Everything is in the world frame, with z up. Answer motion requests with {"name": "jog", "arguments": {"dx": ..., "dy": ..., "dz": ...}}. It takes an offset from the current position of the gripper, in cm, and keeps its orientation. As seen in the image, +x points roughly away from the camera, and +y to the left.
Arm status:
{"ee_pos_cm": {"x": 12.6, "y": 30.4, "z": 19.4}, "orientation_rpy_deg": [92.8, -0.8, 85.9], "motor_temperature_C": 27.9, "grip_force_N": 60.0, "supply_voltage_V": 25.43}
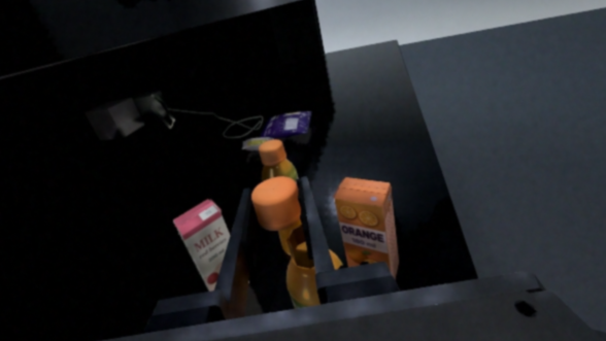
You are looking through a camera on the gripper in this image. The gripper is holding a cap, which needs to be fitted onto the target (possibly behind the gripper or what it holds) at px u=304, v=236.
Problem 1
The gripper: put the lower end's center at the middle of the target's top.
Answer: {"name": "jog", "arguments": {"dx": 0.2, "dy": -1.0, "dz": -2.6}}
